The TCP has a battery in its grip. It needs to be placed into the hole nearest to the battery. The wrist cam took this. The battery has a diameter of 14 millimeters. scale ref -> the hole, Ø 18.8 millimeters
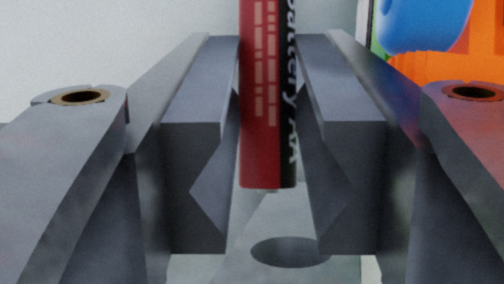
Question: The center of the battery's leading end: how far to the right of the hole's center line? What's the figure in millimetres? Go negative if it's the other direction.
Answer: -5.1
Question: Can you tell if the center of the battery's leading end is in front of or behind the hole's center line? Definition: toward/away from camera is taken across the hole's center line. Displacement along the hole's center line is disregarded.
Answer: behind
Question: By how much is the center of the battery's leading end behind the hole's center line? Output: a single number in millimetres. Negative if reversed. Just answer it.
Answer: 3.0
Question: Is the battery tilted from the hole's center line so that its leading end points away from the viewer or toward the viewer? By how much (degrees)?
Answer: 12 deg toward
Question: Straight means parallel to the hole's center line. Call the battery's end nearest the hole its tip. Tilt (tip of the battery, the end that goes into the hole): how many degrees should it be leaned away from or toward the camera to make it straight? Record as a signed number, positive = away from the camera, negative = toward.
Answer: 12°
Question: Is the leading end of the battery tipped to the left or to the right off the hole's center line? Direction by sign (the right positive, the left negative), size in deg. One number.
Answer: 0
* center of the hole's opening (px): (290, 251)
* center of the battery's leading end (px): (268, 192)
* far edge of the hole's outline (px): (289, 236)
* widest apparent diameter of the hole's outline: 82 px
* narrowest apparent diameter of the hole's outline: 32 px
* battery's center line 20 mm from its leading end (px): (267, 108)
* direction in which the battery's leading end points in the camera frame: [0.00, 1.00, -0.09]
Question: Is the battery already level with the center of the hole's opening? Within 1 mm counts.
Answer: no
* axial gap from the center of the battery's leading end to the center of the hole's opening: 13.1 mm
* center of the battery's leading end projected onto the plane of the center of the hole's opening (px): (269, 246)
